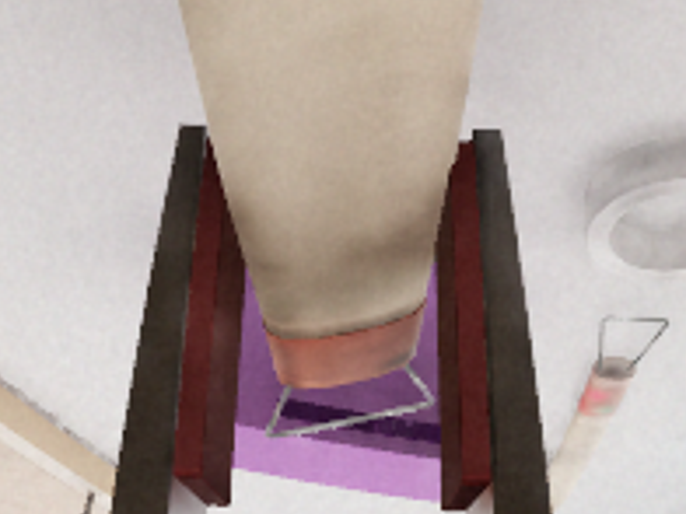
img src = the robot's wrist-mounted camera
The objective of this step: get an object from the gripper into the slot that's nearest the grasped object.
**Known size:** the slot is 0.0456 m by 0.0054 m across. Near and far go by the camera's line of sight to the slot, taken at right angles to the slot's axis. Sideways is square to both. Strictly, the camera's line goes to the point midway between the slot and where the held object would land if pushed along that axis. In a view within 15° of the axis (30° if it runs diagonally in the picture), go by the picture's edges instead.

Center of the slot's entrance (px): (364,422)
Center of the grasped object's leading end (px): (350,421)
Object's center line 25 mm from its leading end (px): (349,395)
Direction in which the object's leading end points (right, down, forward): [-0.01, 0.58, 0.81]
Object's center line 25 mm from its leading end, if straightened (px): (366,381)
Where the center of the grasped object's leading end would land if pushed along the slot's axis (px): (345,433)

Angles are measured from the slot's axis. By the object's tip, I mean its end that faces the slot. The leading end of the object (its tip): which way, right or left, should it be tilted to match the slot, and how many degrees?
Left, 5°

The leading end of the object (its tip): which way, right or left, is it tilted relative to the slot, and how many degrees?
Right, 5°

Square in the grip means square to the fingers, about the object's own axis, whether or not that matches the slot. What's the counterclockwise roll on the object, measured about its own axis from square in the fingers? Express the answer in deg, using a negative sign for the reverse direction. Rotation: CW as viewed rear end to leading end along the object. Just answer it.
13

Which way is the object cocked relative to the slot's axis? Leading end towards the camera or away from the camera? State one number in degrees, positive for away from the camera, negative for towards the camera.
10

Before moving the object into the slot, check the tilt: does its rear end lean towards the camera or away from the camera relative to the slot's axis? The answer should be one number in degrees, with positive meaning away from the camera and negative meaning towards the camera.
-10

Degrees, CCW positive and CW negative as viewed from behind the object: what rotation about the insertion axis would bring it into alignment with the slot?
-20°

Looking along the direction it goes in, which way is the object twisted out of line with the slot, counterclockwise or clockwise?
It's twisted 20° counterclockwise out of line.

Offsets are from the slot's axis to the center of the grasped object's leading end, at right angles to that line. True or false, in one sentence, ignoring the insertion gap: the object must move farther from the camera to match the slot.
True, it must move farther from the camera.

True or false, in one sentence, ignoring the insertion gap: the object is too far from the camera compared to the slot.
False, it is not too far from the camera.

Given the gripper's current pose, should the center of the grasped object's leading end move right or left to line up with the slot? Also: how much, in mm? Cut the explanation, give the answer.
3.3 mm right

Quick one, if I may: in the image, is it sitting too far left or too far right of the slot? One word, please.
left
